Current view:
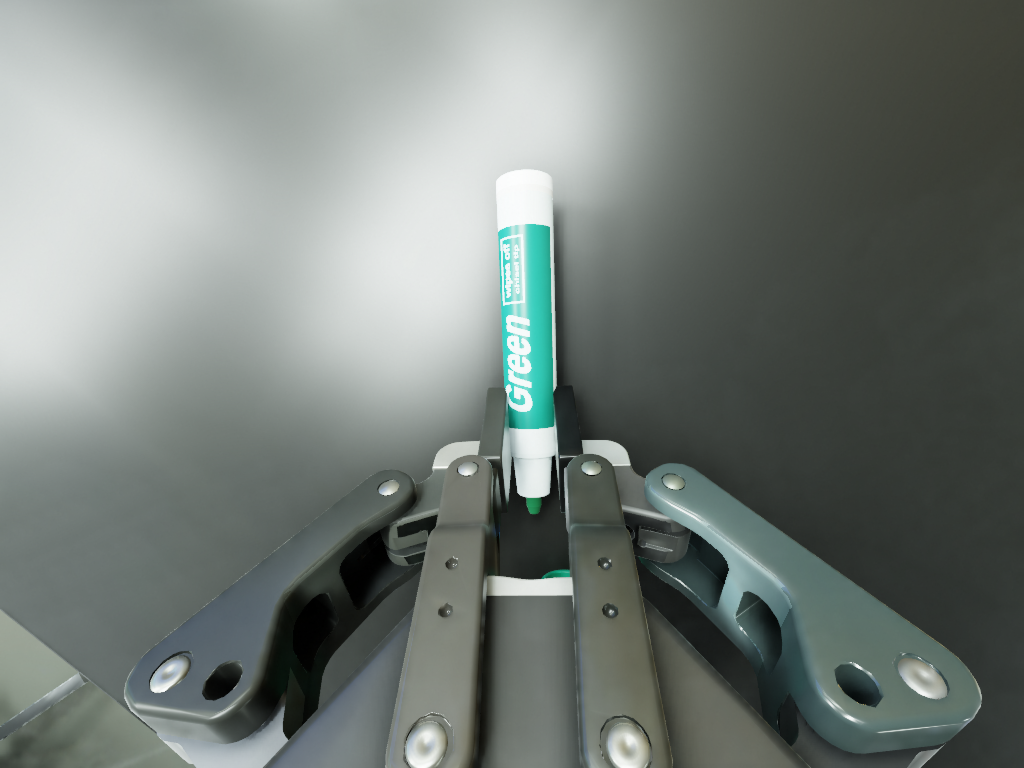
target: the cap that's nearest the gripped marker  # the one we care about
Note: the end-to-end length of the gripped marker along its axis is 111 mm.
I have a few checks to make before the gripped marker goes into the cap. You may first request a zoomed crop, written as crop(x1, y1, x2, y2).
crop(410, 340, 700, 630)
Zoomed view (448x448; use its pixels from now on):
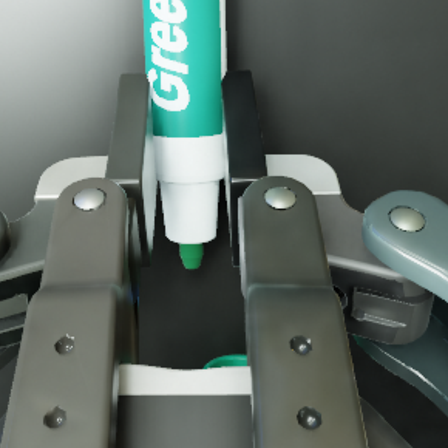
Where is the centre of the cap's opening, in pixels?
[237, 370]
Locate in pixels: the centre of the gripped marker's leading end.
[192, 267]
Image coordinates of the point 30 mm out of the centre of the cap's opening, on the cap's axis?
[231, 240]
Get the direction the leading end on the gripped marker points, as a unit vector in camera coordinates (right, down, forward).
[0.03, 1.00, 0.06]
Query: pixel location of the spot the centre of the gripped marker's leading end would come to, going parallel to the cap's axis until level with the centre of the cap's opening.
[197, 376]
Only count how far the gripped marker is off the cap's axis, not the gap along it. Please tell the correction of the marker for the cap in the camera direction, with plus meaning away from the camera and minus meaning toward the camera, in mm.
+2.5 mm
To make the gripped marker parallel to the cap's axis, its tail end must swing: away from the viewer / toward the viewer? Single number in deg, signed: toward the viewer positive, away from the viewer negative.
-1
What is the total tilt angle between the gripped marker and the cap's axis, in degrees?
2
